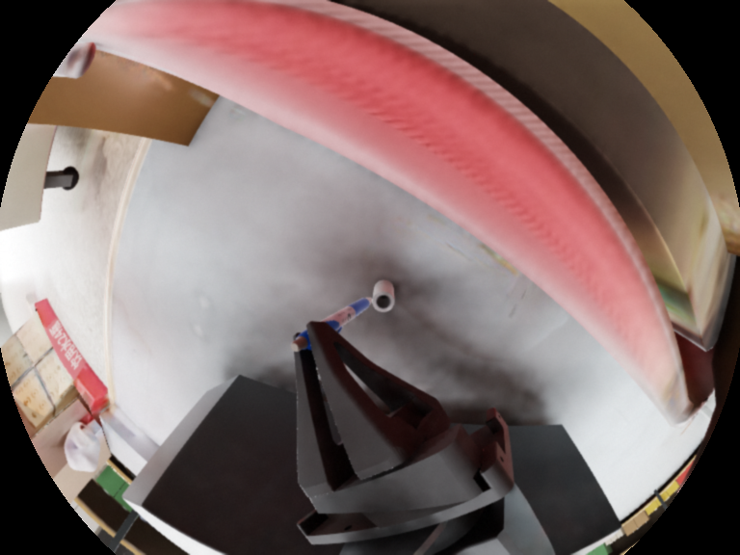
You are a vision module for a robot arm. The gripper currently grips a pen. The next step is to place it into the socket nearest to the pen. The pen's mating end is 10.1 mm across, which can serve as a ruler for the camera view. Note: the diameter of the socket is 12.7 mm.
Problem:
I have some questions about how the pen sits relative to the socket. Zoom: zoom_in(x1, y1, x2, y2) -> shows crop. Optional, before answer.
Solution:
zoom_in(320, 250, 420, 350)
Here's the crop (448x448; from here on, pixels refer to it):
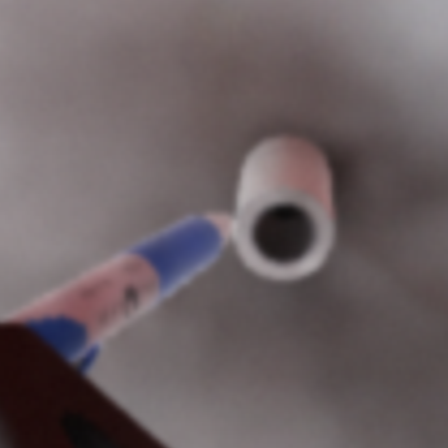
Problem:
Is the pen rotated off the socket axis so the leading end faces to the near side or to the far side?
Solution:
Far side
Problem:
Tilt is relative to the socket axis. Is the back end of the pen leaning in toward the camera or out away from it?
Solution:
toward
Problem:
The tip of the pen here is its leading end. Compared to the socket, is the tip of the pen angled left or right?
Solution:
Right.
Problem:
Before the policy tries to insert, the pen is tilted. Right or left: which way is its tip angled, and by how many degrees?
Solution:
Right, 12 degrees
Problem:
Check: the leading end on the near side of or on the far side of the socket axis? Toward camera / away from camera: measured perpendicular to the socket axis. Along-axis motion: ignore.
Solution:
Near side
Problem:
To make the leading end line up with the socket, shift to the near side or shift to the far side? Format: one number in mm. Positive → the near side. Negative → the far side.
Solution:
-2.0
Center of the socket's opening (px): (283, 234)
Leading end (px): (224, 223)
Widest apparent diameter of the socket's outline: 60 px
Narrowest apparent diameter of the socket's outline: 55 px
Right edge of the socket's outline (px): (313, 237)
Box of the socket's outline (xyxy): [254, 206, 313, 261]
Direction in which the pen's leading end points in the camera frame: [0.25, -0.08, 0.97]
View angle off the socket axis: 21°
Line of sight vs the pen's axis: 17°
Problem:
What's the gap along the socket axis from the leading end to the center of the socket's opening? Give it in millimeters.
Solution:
Hard to tell at this size: about 0 to 7 mm. A closer look would settle it.
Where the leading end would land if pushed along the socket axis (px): (225, 219)
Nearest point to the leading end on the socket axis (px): (283, 239)
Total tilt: 15°
